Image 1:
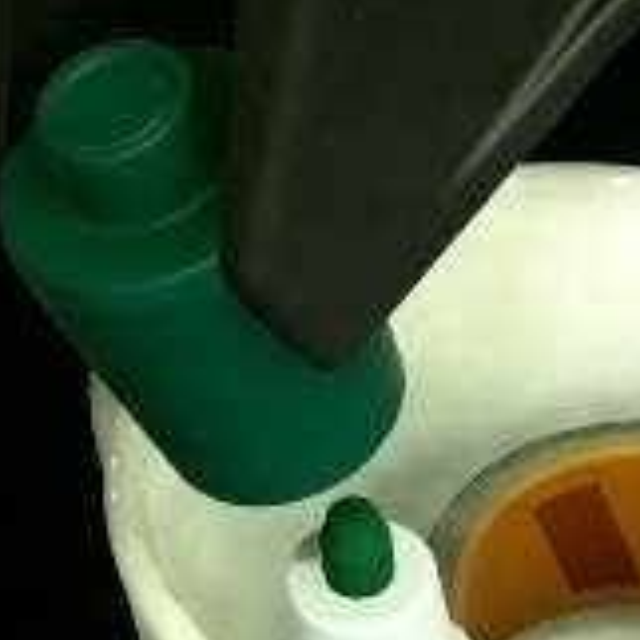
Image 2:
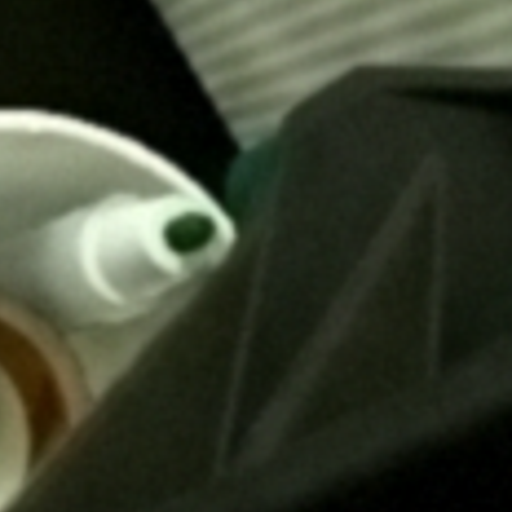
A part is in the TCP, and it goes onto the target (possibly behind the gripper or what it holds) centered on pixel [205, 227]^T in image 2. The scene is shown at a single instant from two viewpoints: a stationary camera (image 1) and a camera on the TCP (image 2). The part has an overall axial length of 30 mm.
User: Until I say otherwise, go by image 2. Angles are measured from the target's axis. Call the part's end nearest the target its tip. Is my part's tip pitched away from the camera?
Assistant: No.
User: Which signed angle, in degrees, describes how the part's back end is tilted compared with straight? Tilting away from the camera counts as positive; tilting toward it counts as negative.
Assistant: +17.9°
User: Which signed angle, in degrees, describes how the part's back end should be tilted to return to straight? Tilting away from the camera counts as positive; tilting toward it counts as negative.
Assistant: -17.9°
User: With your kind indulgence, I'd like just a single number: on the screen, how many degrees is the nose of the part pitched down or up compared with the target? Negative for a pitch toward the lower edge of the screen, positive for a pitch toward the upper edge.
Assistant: -9.6°
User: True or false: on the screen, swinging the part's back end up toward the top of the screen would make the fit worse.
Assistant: True
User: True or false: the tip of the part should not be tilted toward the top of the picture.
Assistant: False
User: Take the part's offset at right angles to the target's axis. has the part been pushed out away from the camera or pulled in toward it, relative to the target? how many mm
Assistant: pushed out away from the camera, 4 mm
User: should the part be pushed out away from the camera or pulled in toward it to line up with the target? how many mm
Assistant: pulled in toward the camera, 4 mm
